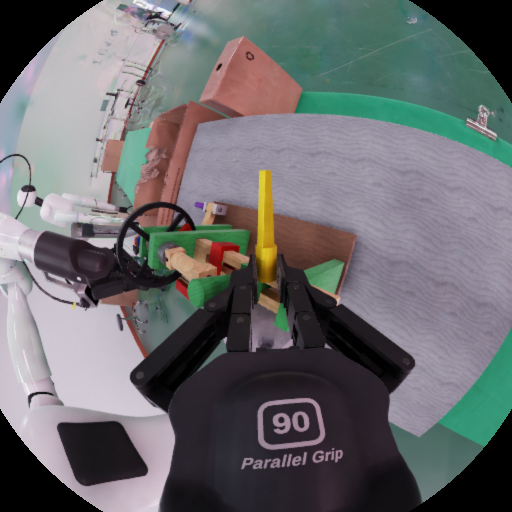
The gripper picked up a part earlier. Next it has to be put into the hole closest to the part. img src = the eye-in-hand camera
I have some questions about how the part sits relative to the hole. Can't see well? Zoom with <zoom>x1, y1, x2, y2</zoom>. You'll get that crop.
<zoom>170, 200, 340, 370</zoom>
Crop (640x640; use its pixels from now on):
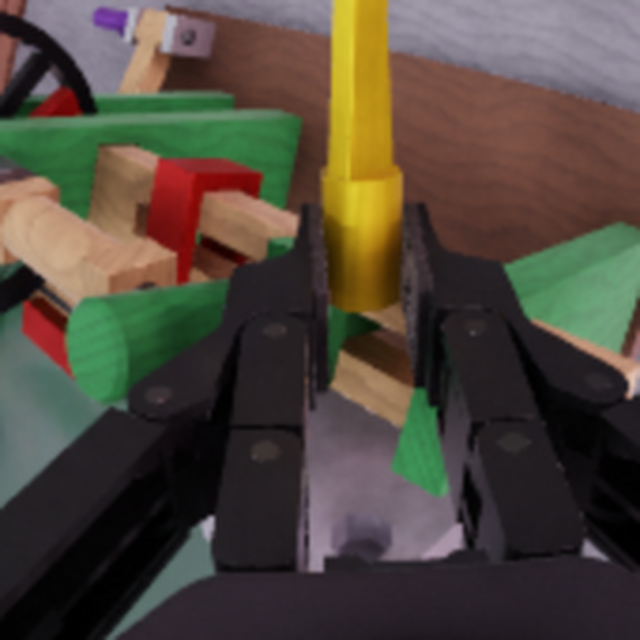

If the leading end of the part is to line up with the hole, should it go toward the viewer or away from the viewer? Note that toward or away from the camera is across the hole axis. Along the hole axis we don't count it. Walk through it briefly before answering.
Leading end at (361, 296), hole at (361, 537)
Gap along the axis ≈ 81.2 mm
Pushed straight in, it lands at (361, 527)
Its miss has a component of 9.2 px away from the viewer
Scale that way ≈ 2.79 px/mm
Offset = 9.2 / 2.79 = 3.3 mm
Answer: Toward

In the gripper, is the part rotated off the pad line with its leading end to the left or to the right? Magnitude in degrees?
0°

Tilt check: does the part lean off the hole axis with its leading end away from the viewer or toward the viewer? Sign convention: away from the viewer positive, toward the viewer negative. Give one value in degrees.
-11

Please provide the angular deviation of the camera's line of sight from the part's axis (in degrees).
65

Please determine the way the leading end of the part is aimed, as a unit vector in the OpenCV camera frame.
[0.02, 0.95, 0.32]

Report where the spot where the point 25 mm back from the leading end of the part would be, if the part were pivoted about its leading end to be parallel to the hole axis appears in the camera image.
(360, 193)
